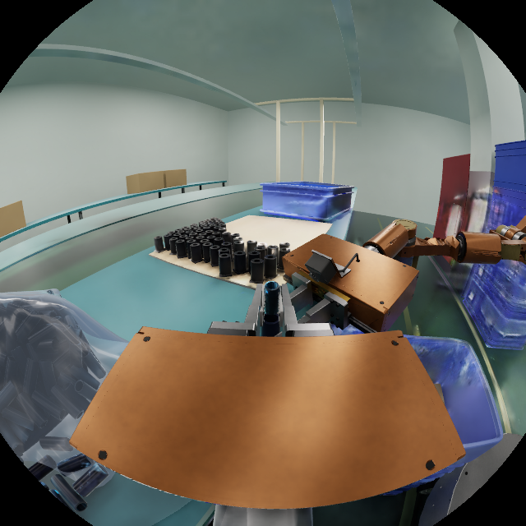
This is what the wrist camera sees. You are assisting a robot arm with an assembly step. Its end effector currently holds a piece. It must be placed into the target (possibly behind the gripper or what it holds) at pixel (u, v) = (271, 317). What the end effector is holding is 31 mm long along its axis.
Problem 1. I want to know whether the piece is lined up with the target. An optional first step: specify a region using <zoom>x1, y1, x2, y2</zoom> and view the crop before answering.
<zoom>230, 250, 330, 350</zoom>
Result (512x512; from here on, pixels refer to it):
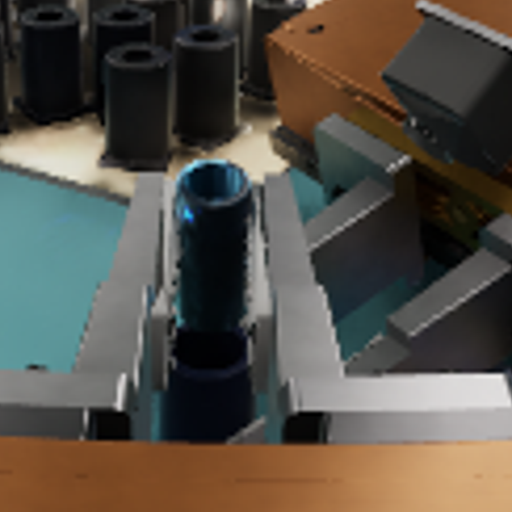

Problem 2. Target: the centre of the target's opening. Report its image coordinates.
(209, 346)

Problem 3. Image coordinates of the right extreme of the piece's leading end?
(247, 309)

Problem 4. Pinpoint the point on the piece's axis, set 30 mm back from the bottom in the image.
(213, 186)

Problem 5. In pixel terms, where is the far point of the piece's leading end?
(213, 284)

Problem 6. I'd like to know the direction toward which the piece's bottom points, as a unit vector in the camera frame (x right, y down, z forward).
[0.02, 0.82, 0.57]

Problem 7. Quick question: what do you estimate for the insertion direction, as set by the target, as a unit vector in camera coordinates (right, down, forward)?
[0.00, 0.91, 0.41]

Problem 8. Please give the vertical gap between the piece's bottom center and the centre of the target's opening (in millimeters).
8.8 mm

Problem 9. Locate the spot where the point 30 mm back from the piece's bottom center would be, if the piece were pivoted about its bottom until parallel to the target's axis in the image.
(216, 166)

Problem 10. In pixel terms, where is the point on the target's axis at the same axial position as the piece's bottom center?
(209, 309)

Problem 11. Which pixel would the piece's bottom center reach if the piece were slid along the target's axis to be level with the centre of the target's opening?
(211, 346)

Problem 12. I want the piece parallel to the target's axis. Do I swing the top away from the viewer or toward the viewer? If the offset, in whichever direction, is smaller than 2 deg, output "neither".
Away

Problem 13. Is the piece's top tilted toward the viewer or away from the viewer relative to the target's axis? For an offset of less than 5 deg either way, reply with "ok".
Toward

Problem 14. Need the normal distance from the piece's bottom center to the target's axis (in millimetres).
0.5 mm

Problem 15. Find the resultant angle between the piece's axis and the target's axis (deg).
11.1 deg
